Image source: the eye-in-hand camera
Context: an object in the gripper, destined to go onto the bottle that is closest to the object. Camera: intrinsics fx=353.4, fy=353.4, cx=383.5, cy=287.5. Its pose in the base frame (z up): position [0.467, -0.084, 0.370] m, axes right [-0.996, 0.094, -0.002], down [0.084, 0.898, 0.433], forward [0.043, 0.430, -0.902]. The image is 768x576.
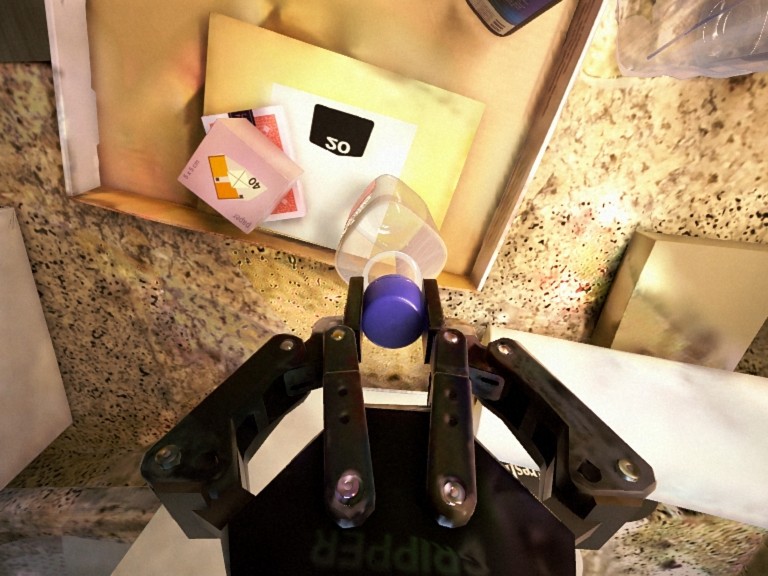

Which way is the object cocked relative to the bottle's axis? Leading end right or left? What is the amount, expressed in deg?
right, 1°
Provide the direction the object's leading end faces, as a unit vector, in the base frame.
[-0.02, -0.06, -1.00]
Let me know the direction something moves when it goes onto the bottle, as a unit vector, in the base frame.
[0.00, 0.00, -1.00]
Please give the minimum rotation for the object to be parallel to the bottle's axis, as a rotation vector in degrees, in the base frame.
[3, -1, 0]
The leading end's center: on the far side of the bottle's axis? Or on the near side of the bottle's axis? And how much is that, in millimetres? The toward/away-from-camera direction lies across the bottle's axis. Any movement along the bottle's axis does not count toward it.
near side, 0.8 mm
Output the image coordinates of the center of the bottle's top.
(391, 293)
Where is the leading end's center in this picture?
(392, 299)
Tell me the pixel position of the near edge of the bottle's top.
(391, 272)
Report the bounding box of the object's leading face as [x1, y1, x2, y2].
[363, 273, 422, 323]
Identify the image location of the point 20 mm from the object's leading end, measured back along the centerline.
(393, 322)
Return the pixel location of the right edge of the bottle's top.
(414, 292)
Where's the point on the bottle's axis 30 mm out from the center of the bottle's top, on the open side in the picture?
(393, 324)
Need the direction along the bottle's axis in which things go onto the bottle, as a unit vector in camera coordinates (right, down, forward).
[0.00, -0.43, 0.90]
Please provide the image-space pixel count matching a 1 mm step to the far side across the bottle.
1.7
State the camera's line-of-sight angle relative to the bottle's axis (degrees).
27°
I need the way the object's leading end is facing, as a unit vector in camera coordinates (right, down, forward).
[0.01, -0.49, 0.87]
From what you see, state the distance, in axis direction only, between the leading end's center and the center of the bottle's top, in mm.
8.3 mm
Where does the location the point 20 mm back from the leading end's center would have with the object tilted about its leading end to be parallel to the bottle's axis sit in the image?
(393, 320)
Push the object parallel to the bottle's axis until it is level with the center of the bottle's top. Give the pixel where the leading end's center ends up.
(392, 292)
